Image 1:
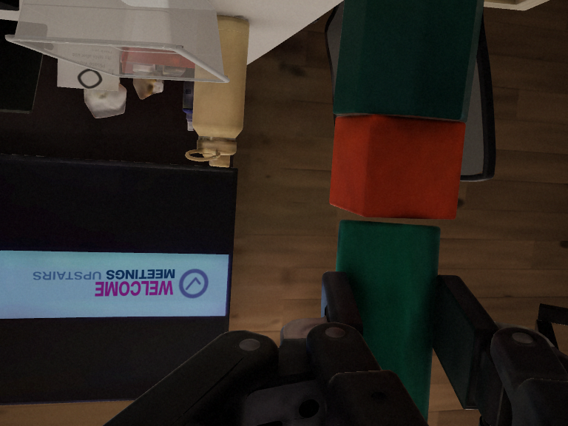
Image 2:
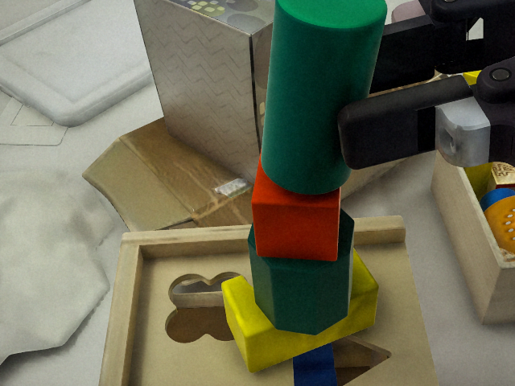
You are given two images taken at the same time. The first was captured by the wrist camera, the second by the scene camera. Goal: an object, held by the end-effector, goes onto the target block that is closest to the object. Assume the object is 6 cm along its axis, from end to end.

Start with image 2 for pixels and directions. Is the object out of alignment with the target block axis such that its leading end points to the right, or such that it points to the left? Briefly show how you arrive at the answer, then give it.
Leading end at (306, 164)
50 mm back along its center line: (326, 32)
If it were straight, that would be at (304, 33)
The difference has a component of 21.7 px to the right
At about 3.57 px/mm, that's 21.7 / 3.57 = 6.1 mm
Its back end leans asin(6.1 / 50) = 7° that way, so its leading end points to the left
So: left
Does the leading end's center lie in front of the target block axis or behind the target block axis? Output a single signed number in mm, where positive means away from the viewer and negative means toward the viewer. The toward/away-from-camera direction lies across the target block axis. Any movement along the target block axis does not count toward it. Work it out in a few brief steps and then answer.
Image 2: leading end at (306, 164), target block at (298, 171)
Image 1: leading end at (389, 222), target block at (388, 212)
Let g be the gap along the axis, d the offset away from image 2's camera, and s the offset to the right in image 2
s ≈ 2.7 mm
In image 2 it looks 2.4 mm out along the axis: 0.73 g + 0.69 d - 0.01 s = 2.4
In image 1 it looks 0.4 mm across the axis (right is positive): -0.93 d + 0.36 s = 0.4
Solving: g = 2.7 mm, d = 0.6 mm
So: 0.6
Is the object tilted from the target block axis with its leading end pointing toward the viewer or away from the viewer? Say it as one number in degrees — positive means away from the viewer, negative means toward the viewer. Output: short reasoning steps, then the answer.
If it were straight, the object would be seen about 47° from end-on
It's seen about 49° from end-on
Its back end leans 49 - 47 = 2° away from the viewer, so its leading end points toward the viewer
So: -2
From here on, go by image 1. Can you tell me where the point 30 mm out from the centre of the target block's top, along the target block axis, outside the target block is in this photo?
(380, 305)
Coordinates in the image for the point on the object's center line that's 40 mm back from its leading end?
(380, 352)
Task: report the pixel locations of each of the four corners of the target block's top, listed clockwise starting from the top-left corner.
(327, 205), (410, 208), (457, 220), (362, 217)
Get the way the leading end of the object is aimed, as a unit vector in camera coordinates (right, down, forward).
[0.07, -1.00, 0.00]
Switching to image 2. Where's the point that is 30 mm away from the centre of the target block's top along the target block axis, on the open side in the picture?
(296, 100)
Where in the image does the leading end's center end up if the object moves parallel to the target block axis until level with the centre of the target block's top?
(306, 170)
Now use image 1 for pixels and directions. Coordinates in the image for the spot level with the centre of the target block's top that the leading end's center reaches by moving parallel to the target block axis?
(390, 213)
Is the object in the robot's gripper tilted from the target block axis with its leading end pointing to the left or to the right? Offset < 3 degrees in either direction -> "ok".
ok
